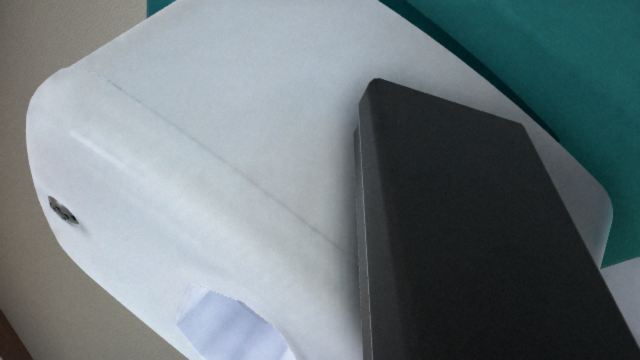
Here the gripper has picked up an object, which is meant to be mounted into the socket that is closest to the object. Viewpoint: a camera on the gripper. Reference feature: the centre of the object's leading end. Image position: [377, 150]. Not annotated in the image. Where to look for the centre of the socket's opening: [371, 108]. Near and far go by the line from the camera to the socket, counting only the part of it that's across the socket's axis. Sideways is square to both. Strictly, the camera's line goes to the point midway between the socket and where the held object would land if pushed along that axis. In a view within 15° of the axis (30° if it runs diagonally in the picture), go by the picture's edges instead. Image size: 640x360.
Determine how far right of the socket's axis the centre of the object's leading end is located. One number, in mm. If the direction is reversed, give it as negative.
6.7
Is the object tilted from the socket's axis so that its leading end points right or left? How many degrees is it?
left, 2°
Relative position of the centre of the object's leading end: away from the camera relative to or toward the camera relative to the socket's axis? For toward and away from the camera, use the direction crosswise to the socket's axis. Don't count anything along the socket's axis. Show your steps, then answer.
Leading end at [377, 150], socket at [371, 108]
Gap along the axis ≈ 17.3 mm
Pushed straight in, it lands at [418, 100]
Its miss has a component of 36.8 px toward the camera
Scale that way ≈ 2.96 px/mm
Offset = 36.8 / 2.96 = 12.4 mm
Final answer: toward
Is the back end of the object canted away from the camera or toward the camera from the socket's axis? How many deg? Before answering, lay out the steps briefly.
Leading end at [377, 150]
30 mm back along its center line: [294, 261]
If it were straight, that would be at [286, 261]
The difference has a component of 4.6 px toward the camera
At about 2.14 px/mm, that's 4.6 / 2.14 = 2.1 mm
Its back end leans asin(2.1 / 30) = 4° that way, so its leading end points away from the camera
Final answer: toward, 4°
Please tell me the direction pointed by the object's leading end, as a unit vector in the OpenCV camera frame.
[0.52, -0.65, 0.55]
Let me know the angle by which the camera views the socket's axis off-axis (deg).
51°
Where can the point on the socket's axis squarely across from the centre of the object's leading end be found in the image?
[330, 155]
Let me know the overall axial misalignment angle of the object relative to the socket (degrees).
4°
